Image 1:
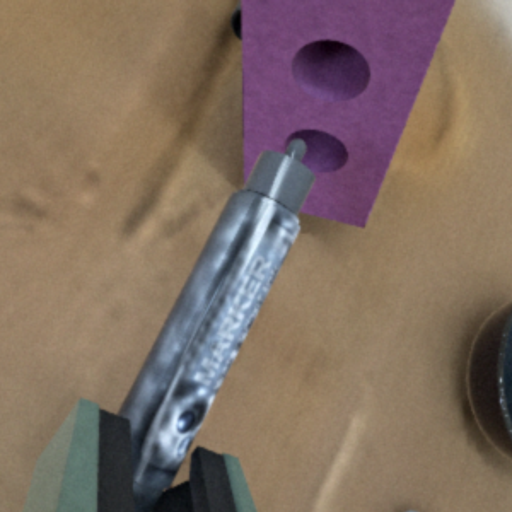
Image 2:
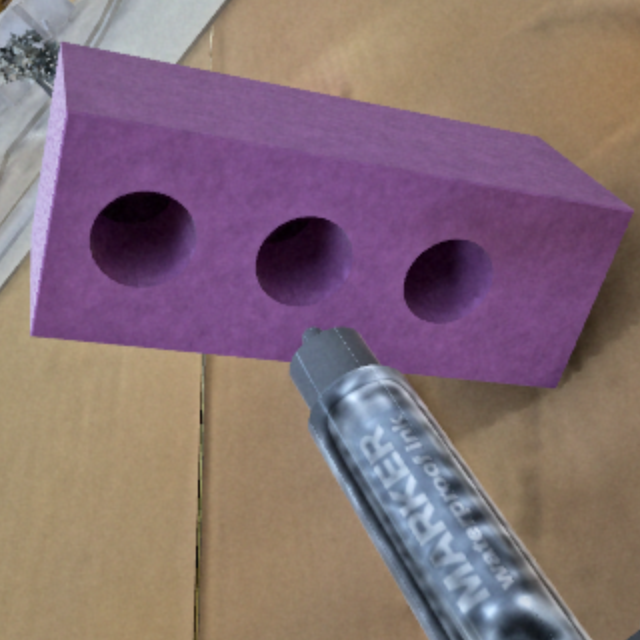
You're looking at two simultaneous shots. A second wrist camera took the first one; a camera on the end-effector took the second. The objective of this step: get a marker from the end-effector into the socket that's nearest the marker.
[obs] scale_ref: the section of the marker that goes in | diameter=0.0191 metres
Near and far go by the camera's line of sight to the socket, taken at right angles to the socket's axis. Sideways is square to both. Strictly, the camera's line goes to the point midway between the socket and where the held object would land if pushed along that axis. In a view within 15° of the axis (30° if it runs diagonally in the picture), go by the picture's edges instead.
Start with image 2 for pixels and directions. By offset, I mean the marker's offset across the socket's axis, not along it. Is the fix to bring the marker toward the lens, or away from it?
Away from the lens, 3 mm.
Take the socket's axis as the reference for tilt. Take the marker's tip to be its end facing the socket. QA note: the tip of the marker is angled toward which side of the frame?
Left
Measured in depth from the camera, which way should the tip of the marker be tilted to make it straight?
Away from the camera
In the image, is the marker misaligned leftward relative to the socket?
Yes
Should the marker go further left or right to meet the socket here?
right
